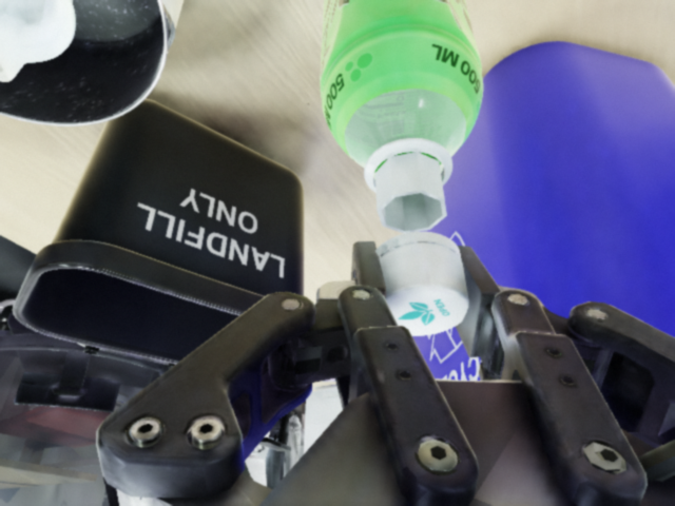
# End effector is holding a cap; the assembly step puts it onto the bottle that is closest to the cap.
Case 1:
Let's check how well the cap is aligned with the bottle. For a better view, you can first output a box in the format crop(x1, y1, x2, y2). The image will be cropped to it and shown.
crop(310, 170, 500, 360)
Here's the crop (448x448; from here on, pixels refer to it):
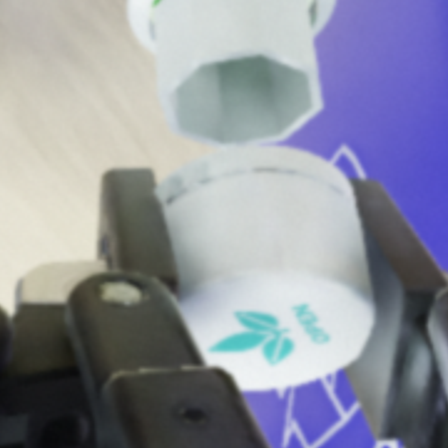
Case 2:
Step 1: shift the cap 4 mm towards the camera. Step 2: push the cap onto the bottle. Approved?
No. Tilt the cap's tail end 6° away from the camera, pivoting on its leading end. Then make that move, and slide it straight on.
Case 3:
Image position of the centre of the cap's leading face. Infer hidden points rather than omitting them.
(247,212)
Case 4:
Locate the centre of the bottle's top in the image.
(240,102)
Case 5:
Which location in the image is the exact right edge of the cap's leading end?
(354,200)
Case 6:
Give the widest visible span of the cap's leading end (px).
211
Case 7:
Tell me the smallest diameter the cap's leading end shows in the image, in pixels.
127
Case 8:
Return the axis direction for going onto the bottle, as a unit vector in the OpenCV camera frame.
[0.01, -0.84, 0.54]
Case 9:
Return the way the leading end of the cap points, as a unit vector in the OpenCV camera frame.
[0.00, -0.78, 0.63]
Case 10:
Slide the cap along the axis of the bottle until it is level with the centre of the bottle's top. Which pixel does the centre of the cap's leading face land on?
(238,120)
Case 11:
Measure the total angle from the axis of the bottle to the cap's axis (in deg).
6
